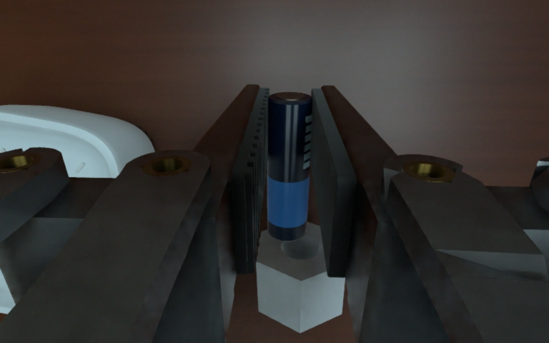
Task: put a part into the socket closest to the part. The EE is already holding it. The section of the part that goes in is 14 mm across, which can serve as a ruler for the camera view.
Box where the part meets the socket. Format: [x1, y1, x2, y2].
[120, 50, 390, 320]
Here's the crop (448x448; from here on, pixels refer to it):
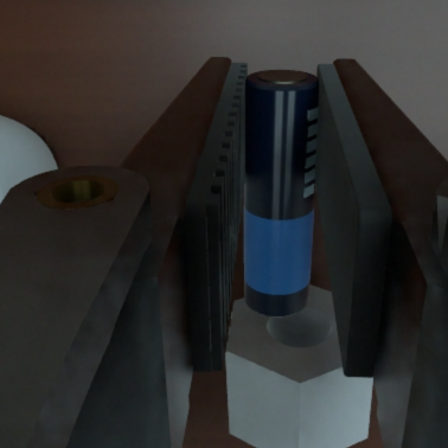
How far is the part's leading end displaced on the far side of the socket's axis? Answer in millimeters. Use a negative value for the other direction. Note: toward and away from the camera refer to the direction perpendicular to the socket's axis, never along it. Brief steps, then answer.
Leading end at [276, 304], socket at [299, 325]
Gap along the axis ≈ 10.4 mm
Pushed straight in, it lands at [276, 342]
Its miss has a component of 16.9 px towards the camera
Scale that way ≈ 2.81 px/mm
Offset = 16.9 / 2.81 = 6.0 mm
Answer: -6.0
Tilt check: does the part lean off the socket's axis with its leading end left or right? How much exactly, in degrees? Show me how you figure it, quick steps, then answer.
Leading end at [276, 304]
50 mm back along its center line: [282, 76]
If it were straight, that would be at [275, 77]
The difference has a component of 6.7 px right
At about 5.55 px/mm, that's 6.7 / 5.55 = 1.2 mm
Its tail end leans asin(1.2 / 50) = 1° that way, so its leading end points left
Answer: 1 degree left
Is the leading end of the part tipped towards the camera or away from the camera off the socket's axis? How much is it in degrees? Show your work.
If it were straight, the part would be seen about 54° from end-on
It's seen about 54° from end-on
Its tail end leans 54 - 54 = 0°
Answer: 0 degrees
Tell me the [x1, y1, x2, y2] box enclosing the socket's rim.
[267, 306, 332, 347]
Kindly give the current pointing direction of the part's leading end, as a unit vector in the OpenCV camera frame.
[-0.01, 0.90, 0.43]
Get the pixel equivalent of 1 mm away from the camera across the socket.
2.7
